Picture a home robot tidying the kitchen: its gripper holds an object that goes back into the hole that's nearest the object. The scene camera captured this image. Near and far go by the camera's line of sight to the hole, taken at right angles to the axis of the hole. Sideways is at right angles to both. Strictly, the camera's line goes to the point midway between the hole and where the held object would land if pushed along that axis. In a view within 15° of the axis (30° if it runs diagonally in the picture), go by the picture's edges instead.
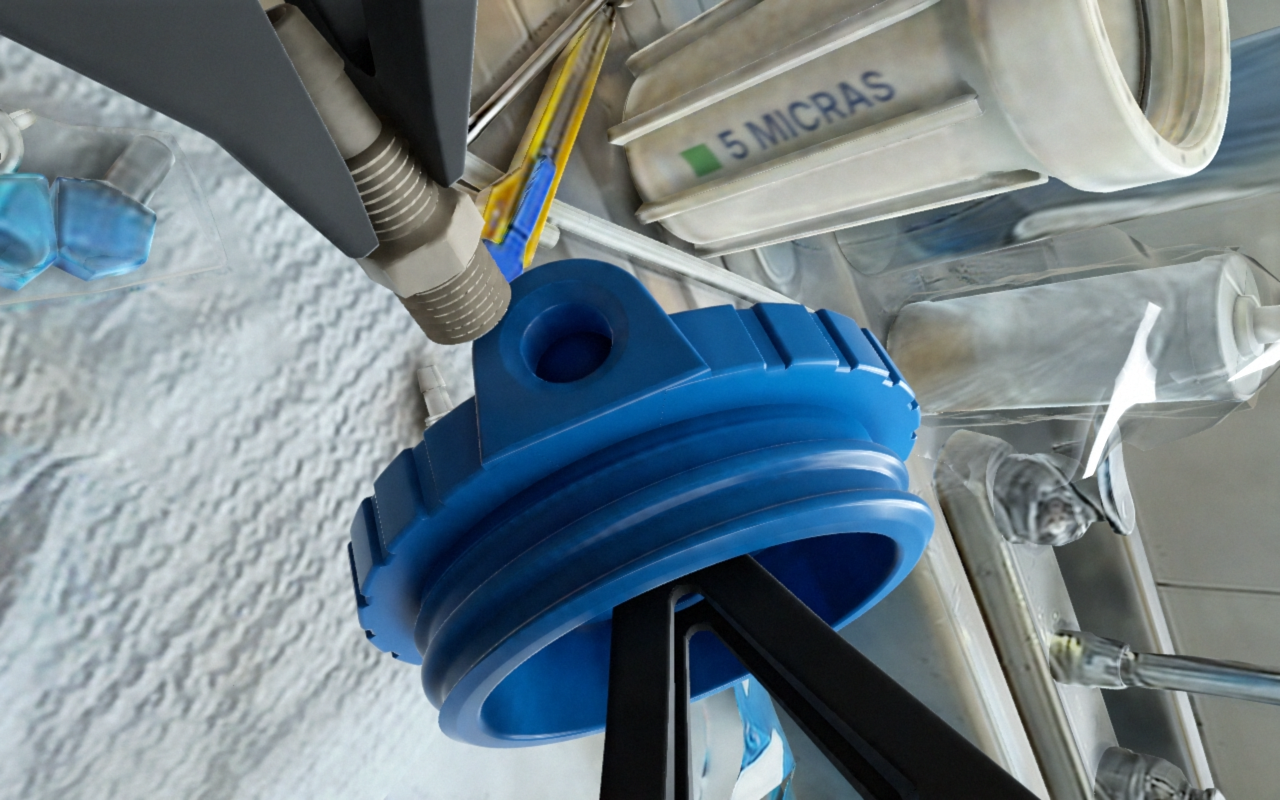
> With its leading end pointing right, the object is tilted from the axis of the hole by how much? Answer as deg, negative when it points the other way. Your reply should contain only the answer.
4

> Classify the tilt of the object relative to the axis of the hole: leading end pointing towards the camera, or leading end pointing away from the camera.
towards

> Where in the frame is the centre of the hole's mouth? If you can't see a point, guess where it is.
(563, 334)

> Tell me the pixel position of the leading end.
(468, 311)

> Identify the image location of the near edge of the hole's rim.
(588, 379)

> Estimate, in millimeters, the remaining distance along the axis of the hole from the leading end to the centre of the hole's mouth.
8.1 mm

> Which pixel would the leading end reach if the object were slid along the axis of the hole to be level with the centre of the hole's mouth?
(487, 342)

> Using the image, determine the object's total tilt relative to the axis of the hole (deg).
14
